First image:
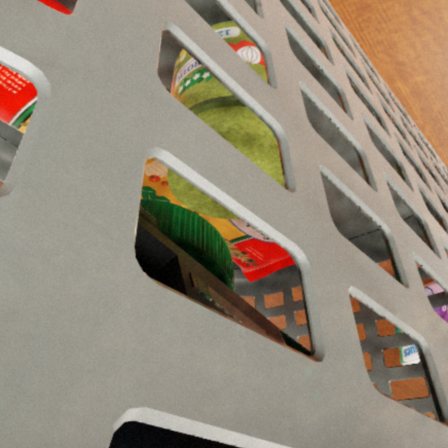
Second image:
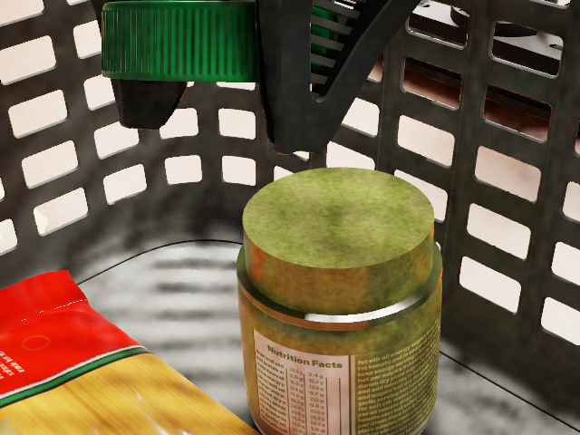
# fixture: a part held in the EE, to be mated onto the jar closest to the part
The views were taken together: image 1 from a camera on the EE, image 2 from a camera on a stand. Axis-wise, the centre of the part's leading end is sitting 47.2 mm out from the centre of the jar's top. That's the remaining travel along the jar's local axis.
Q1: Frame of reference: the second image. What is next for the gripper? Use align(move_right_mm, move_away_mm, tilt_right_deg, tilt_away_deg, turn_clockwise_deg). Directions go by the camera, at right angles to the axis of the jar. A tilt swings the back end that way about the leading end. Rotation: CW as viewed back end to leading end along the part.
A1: align(33.0, -1.0, -3, -22, 0)

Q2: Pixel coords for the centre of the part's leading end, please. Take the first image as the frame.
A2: (147, 271)

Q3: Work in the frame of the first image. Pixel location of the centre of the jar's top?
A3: (232, 182)

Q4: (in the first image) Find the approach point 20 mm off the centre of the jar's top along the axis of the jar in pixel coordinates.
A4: (232, 219)

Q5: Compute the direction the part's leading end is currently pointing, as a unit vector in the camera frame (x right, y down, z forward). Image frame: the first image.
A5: [0.02, -0.54, 0.84]

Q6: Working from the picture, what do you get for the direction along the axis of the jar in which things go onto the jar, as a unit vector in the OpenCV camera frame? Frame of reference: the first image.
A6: [0.08, -0.81, 0.58]

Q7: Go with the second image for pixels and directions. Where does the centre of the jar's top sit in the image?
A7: (337, 213)

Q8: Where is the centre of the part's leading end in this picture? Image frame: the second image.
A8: (221, 77)

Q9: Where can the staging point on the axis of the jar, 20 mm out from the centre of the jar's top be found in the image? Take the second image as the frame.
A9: (336, 156)

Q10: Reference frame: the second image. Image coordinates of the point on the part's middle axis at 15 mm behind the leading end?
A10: (221, 24)

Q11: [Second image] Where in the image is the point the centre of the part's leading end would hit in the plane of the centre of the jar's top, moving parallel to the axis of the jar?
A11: (232, 216)

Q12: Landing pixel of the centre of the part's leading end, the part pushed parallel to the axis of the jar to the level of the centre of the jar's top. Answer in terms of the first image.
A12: (160, 178)
